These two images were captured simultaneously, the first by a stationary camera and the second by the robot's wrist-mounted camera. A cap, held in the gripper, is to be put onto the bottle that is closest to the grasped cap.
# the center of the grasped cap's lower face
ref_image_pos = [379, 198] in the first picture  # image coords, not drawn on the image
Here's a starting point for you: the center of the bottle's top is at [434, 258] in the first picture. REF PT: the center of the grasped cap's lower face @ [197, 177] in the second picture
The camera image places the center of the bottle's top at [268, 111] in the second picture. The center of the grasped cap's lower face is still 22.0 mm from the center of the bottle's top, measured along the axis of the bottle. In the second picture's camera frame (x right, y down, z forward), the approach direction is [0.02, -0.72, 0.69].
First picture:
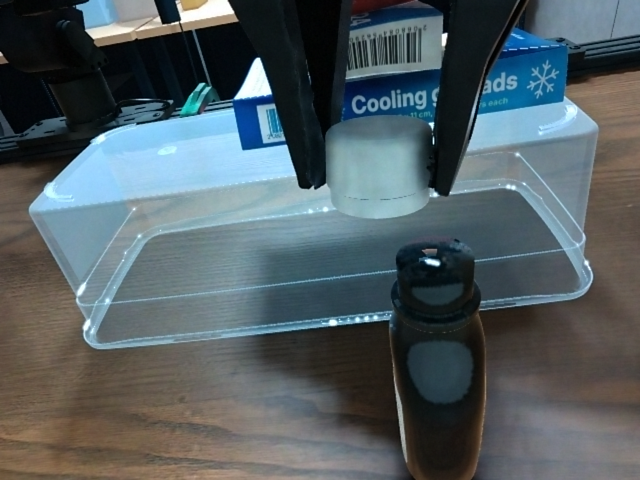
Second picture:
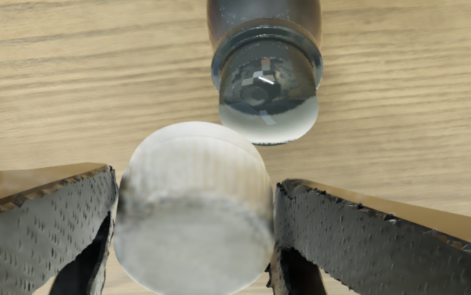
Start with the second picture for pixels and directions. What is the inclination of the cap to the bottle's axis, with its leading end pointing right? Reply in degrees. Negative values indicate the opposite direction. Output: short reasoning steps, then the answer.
Leading end at [197, 177]
20 mm back along its center line: [194, 248]
If it were straight, that would be at [190, 259]
The difference has a component of 4.4 px right
At about 5.45 px/mm, that's 4.4 / 5.45 = 0.8 mm
Its rear end leans asin(0.8 / 20) = 2° that way, so its leading end points left
Answer: -2
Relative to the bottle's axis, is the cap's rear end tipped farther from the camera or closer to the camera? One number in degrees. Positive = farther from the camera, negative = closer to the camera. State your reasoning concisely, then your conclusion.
If it were straight, the cap would be seen about 49° from end-on
It's seen about 40° from end-on
Its rear end leans 49 - 40 = 9° closer to the camera, so its leading end points farther from the camera
Answer: -9
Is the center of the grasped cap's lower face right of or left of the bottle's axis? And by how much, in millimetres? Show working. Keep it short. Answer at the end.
Leading end at [197, 177], bottle at [268, 111]
Gap along the axis ≈ 22.0 mm
Pushed straight on, it lands at [203, 107]
Its miss has a component of 64.9 px left
Scale that way ≈ 4.15 px/mm
Offset = 64.9 / 4.15 = 15.6 mm
Answer: left, 15.6 mm
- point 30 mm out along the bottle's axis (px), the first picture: [433, 174]
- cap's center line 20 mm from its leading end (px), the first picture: [377, 131]
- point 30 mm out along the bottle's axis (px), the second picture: [272, 211]
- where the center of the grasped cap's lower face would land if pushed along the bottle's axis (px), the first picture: [385, 255]
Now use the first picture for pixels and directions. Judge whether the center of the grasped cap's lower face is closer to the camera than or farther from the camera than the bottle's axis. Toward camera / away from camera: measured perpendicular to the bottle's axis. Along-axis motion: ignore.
farther
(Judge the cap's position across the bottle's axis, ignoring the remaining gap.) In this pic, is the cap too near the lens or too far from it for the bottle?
Too far
